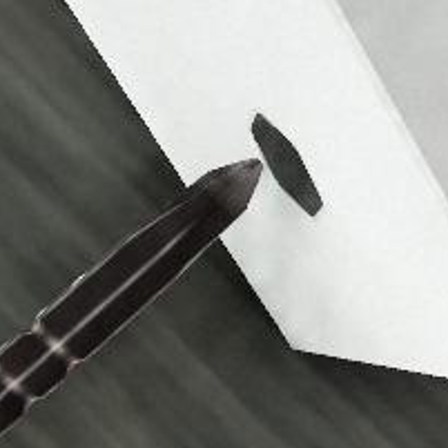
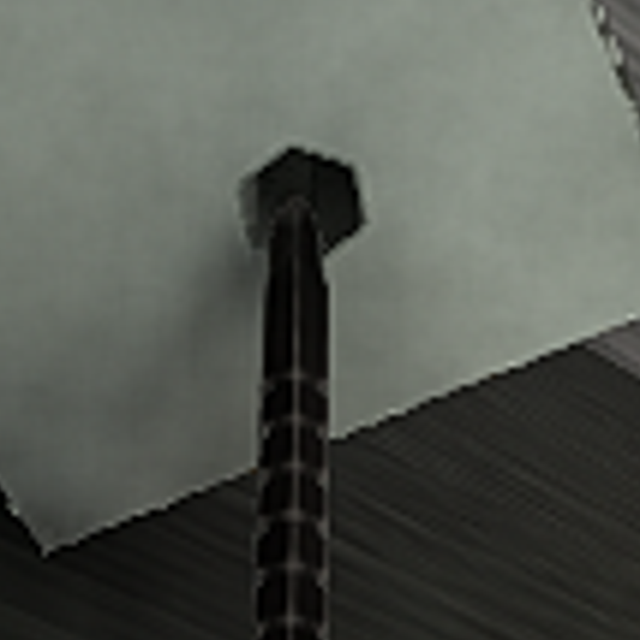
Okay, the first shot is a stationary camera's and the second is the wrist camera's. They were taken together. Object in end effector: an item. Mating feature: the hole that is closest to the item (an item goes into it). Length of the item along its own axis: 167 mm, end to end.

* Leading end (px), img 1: [259, 161]
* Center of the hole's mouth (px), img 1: [286, 166]
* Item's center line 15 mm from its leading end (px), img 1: [142, 266]
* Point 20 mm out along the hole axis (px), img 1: [106, 273]
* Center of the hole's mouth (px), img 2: [302, 205]
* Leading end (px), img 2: [298, 199]
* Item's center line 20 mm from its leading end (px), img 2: [294, 351]
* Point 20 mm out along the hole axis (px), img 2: [306, 312]
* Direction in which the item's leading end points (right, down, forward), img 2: [0.00, -0.70, 0.71]
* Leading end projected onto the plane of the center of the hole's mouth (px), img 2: [297, 189]
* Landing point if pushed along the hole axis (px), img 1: [277, 150]
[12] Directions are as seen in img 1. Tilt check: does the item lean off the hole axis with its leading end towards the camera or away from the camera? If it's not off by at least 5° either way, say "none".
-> Towards
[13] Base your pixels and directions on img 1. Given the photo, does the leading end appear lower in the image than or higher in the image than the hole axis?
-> Higher
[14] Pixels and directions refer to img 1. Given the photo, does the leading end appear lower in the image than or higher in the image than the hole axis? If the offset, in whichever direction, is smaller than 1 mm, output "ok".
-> Higher
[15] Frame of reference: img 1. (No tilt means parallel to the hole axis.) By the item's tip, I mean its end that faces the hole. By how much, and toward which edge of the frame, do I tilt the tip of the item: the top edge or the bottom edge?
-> 10° toward the bottom edge
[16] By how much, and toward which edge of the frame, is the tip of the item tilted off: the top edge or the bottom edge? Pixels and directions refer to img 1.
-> 10° toward the top edge
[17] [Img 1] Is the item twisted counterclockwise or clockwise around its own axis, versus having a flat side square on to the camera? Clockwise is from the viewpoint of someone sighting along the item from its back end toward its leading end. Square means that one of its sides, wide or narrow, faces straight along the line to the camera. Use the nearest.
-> Clockwise
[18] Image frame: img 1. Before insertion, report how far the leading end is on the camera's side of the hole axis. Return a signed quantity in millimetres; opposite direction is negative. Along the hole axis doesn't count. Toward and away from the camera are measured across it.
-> 0
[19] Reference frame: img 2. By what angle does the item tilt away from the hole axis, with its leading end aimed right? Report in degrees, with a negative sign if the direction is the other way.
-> +2
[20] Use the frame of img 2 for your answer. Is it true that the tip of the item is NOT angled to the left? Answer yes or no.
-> yes
